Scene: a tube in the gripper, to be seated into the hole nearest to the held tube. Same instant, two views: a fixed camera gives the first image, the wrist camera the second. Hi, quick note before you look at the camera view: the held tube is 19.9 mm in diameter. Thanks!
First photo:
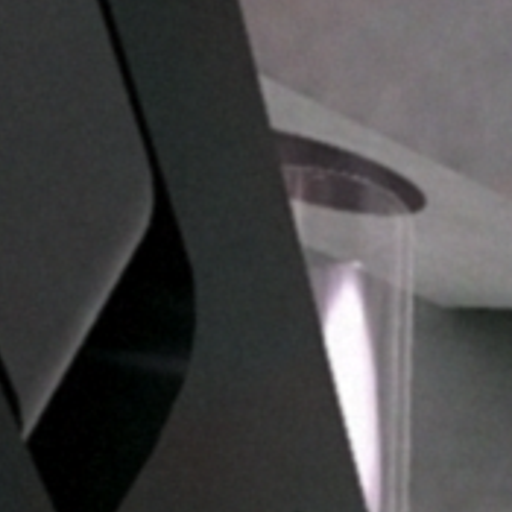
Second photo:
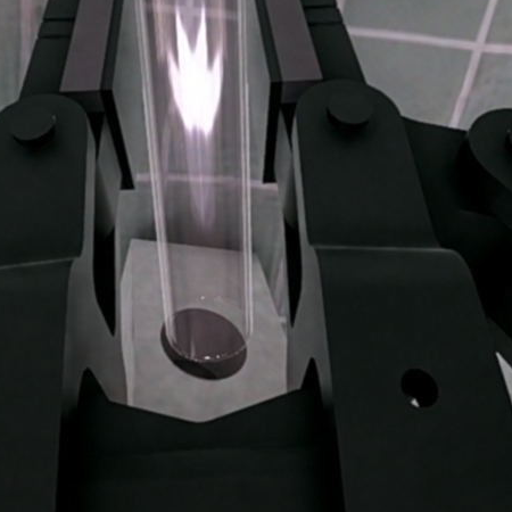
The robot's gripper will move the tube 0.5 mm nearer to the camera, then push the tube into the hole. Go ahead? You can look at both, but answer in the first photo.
No. Tilt the tube's rear end 12° to the left and 12° further from the camera, pivoting on its leading end. Then make that move, and push it straight in.
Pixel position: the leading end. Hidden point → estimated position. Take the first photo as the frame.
(290, 217)
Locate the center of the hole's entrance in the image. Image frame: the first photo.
(302, 171)
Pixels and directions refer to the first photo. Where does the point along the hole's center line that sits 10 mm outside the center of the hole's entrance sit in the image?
(268, 286)
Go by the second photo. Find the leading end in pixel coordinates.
(209, 328)
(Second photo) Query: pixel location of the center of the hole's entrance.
(204, 341)
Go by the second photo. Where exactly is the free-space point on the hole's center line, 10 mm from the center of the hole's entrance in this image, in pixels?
(214, 309)
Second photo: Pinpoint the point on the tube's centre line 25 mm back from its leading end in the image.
(204, 237)
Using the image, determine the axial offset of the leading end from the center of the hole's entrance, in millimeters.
3.9 mm
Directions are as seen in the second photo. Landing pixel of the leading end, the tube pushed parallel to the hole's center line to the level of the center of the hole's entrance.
(205, 340)
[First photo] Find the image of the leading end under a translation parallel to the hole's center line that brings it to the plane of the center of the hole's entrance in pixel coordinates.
(303, 173)
